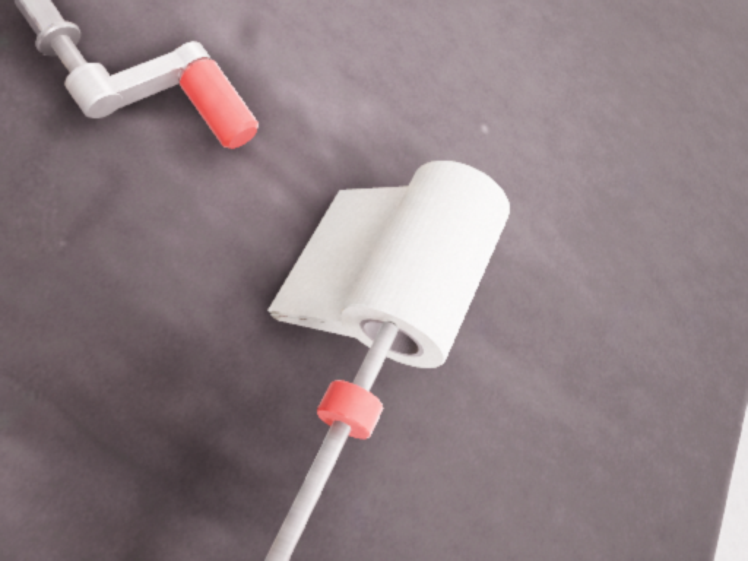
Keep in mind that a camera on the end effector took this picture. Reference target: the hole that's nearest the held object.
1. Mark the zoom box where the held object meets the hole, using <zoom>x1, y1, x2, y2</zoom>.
<zoom>270, 210, 550, 490</zoom>
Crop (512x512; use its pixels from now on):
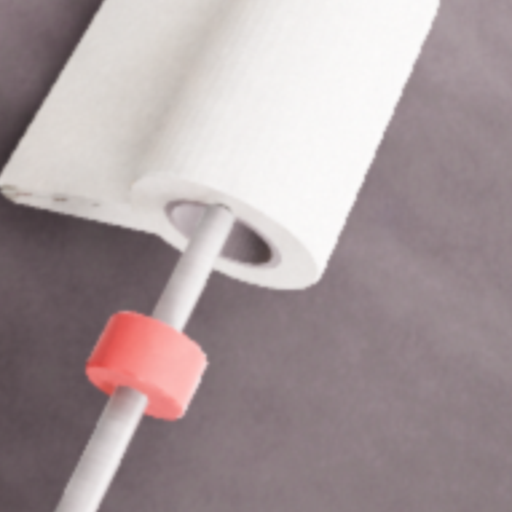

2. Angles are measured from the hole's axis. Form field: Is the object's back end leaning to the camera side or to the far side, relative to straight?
The back end leans 3° to the camera side.

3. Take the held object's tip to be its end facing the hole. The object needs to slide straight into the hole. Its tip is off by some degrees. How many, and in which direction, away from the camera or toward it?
3 degrees, away from the camera.

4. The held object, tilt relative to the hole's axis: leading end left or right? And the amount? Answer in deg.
0°

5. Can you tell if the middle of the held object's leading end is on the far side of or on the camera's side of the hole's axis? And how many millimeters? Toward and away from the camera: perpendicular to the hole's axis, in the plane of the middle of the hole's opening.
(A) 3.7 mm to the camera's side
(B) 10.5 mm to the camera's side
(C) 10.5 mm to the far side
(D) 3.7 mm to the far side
B

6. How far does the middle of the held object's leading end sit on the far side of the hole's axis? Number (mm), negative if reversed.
-10.5
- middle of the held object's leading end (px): [222, 208]
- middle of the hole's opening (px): [222, 235]
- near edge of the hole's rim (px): [231, 217]
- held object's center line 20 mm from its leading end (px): [162, 332]
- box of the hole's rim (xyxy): [172, 204, 272, 264]
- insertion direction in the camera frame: [0.42, -0.80, 0.42]
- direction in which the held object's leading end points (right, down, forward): [0.41, -0.79, 0.46]

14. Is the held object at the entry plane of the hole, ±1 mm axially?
yes
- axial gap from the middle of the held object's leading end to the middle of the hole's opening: 0.3 mm
